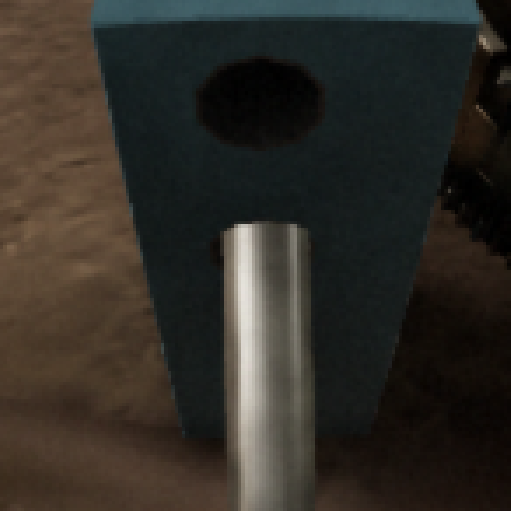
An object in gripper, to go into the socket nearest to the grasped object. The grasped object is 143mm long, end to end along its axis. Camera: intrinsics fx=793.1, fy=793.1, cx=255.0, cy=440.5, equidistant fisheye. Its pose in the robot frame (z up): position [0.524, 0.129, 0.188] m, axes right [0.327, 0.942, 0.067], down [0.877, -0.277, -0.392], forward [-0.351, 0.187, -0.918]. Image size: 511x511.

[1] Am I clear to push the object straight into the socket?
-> No. Tilt the object's tail end 22° toward the viewer, pivoting on its leading end. Then push it straight in.
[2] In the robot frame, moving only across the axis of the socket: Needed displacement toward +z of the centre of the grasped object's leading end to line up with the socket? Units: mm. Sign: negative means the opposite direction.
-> -0.4
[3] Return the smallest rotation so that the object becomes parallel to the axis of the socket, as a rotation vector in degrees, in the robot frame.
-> [-7, -21, -2]
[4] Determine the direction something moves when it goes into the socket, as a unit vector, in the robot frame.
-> [-0.95, 0.31, 0.00]
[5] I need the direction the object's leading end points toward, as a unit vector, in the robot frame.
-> [-0.89, 0.26, 0.38]
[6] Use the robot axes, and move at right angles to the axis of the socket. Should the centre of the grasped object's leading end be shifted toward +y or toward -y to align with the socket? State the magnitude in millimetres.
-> 0.1 mm -y
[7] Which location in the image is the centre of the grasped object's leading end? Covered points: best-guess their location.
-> (265,234)
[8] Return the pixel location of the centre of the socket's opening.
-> (260,105)
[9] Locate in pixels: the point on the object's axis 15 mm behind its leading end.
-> (269,380)
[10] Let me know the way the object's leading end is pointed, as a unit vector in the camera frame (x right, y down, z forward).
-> [-0.02, -1.00, 0.01]
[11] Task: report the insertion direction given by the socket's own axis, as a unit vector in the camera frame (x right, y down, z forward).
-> [-0.02, -0.92, 0.39]
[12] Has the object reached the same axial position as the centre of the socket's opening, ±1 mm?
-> no
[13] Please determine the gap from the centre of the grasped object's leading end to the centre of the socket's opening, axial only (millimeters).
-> 19.8
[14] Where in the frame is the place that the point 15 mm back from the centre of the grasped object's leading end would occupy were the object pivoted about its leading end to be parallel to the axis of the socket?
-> (269,363)
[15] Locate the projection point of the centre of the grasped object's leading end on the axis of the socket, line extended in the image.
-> (264,236)
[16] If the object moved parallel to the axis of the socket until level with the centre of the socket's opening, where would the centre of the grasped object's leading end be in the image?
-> (261,103)
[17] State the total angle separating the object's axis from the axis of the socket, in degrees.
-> 22
